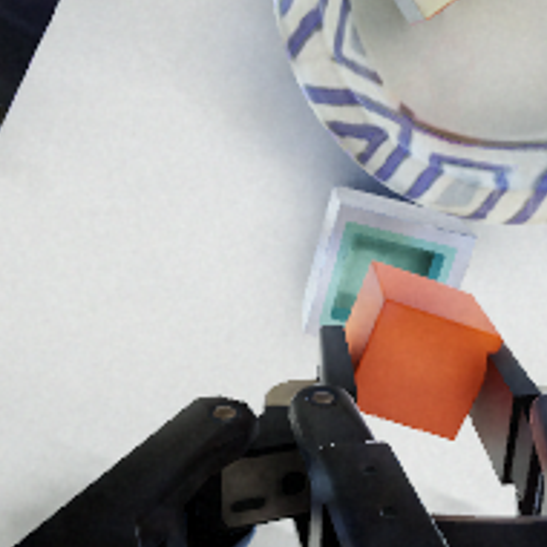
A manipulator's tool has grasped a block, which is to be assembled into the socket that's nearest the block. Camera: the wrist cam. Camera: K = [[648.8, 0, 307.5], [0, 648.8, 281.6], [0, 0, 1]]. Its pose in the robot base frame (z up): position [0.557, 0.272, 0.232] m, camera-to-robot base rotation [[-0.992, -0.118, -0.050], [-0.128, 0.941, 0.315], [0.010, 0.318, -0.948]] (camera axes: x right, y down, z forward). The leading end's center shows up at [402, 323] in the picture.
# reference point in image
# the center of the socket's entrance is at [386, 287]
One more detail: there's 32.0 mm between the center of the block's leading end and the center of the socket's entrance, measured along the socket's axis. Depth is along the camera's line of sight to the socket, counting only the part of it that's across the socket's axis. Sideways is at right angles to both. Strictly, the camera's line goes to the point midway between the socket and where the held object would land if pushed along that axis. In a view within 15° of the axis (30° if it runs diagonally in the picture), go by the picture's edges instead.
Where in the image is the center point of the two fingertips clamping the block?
[404, 360]
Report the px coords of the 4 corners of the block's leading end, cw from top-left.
[371, 258], [473, 293], [431, 383], [334, 352]
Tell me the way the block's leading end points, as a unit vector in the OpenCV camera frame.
[-0.01, -0.32, 0.95]
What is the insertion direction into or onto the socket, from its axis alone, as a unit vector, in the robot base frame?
[0.00, 0.00, -1.00]
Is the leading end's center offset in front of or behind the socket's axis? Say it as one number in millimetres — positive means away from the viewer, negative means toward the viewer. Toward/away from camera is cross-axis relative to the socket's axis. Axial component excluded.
-0.1
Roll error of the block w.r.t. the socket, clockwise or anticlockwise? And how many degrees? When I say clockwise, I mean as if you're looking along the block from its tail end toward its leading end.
Clockwise, 5.3°
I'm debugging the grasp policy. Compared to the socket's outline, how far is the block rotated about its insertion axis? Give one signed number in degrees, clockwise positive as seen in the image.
5.3°
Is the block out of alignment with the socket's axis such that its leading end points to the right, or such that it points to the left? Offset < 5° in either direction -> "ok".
ok
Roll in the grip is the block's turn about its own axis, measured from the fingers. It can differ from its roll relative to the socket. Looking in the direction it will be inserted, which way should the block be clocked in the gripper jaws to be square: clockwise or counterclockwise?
Counterclockwise
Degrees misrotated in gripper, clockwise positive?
+17.5°
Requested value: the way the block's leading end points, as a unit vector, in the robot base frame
[0.00, -0.01, -1.00]
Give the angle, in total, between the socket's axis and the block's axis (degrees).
0.3°
